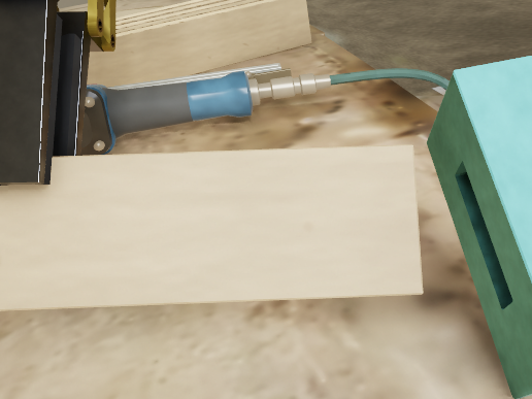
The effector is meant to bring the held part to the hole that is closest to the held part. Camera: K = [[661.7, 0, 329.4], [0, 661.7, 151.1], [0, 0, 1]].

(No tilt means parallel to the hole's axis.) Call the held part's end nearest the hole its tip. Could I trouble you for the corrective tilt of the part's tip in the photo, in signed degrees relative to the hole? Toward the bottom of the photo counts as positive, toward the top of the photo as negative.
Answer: -10°
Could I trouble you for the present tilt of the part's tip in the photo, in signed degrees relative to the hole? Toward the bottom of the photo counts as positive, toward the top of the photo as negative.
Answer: +10°
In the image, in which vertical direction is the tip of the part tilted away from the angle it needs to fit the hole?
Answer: Down
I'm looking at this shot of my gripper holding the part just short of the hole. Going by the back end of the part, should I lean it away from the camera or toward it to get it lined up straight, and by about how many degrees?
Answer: Toward the camera, 5°
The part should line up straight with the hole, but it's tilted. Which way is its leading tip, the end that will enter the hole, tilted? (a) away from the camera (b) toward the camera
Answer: b
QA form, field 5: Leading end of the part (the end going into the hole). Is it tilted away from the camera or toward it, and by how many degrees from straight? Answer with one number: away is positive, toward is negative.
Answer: -5°
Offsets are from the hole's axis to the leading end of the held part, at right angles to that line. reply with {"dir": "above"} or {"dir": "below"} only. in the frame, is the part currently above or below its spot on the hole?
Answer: {"dir": "above"}
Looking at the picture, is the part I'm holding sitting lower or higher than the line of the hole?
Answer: higher
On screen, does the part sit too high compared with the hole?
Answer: Yes
